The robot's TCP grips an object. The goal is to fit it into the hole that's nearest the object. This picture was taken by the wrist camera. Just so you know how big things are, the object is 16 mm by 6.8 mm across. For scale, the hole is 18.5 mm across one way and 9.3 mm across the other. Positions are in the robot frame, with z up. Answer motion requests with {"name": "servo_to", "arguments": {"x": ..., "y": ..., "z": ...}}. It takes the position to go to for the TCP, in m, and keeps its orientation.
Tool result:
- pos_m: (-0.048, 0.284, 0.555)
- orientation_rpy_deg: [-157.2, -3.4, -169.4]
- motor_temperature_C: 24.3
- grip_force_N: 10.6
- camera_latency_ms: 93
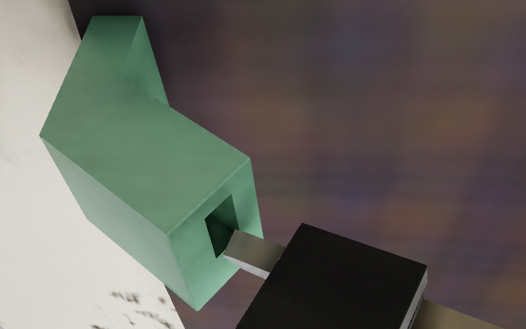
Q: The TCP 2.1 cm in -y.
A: {"name": "servo_to", "arguments": {"x": -0.048, "y": 0.263, "z": 0.555}}
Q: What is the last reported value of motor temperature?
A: 24.3 C
